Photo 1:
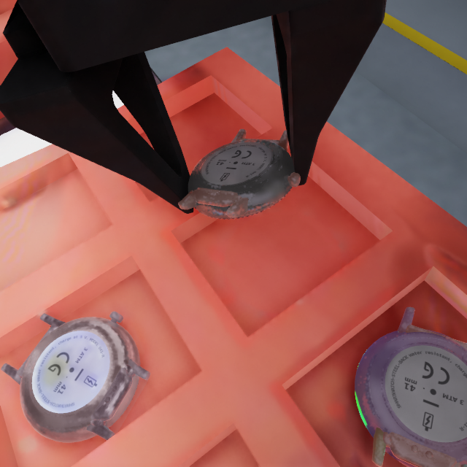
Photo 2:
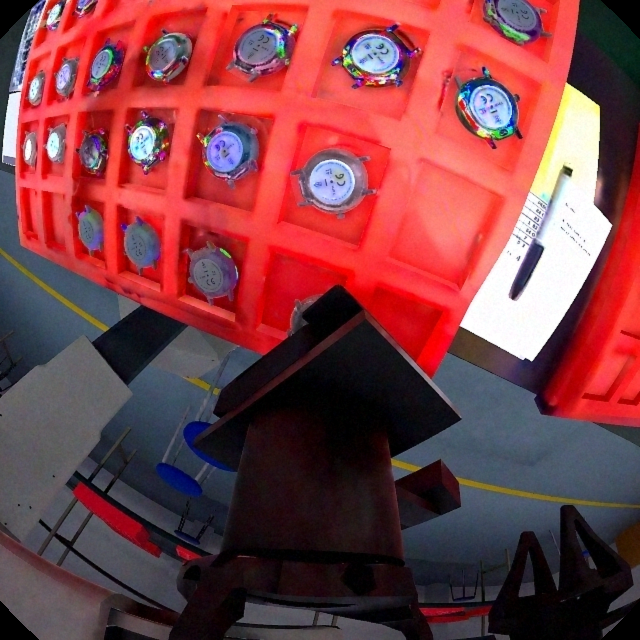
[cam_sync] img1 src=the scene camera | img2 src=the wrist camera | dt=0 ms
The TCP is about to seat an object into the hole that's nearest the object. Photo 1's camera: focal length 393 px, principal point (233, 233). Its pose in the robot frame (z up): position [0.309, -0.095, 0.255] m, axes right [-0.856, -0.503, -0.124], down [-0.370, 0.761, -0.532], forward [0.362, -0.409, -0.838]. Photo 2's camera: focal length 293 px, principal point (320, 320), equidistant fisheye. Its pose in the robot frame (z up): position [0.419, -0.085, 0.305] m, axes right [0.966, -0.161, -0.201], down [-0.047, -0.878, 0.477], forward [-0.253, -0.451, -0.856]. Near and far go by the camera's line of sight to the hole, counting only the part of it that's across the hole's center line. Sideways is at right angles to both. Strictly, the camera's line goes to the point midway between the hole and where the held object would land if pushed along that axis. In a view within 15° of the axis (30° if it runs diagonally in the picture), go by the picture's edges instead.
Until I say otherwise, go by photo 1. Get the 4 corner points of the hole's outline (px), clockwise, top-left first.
(168, 231), (299, 149), (394, 231), (247, 338)
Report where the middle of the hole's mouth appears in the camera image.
(276, 231)
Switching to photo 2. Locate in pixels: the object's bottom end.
(321, 320)
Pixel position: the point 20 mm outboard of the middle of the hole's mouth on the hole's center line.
(289, 318)
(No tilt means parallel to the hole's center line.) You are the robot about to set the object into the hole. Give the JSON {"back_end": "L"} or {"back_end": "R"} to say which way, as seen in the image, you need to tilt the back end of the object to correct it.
{"back_end": "L"}
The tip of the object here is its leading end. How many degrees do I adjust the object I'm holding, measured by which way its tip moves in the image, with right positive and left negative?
16°
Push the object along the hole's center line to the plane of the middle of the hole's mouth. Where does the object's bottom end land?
(324, 313)
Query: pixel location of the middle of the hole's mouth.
(297, 305)
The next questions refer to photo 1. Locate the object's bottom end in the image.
(242, 185)
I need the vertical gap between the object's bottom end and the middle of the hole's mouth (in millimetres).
10.3 mm
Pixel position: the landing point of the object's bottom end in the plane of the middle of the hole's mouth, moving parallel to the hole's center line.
(245, 201)
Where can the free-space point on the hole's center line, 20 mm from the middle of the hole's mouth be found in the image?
(275, 200)
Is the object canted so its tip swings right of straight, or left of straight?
Right
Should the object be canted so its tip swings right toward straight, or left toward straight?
Left
